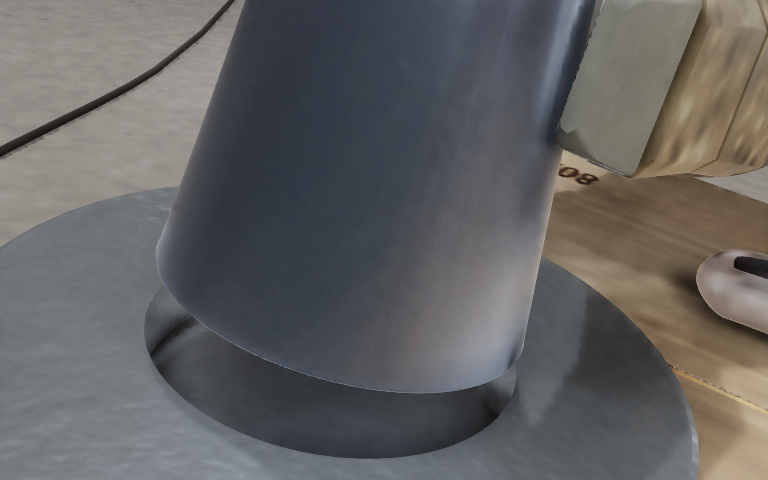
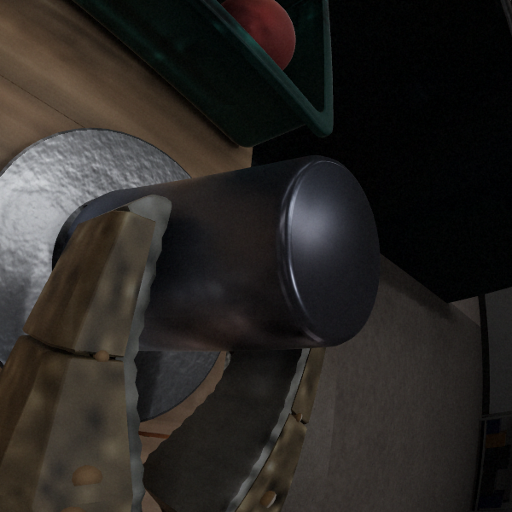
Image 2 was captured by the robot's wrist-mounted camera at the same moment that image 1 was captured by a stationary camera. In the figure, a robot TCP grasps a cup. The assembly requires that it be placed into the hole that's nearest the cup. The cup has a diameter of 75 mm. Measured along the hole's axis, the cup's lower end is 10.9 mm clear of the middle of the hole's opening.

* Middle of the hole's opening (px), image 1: [334, 333]
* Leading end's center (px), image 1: [343, 287]
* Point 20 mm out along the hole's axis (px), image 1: [349, 248]
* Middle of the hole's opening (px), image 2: [126, 271]
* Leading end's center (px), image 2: [138, 269]
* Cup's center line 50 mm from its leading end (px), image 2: [208, 264]
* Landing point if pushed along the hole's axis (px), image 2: [126, 272]
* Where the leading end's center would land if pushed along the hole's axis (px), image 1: [335, 332]

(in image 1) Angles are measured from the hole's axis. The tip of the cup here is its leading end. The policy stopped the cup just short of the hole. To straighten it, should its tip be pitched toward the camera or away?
Its tip should be pitched away from the camera.

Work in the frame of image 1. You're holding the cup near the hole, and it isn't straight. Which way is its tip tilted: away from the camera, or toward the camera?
toward

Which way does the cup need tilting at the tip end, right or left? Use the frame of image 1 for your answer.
Right

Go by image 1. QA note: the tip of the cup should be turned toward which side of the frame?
Right
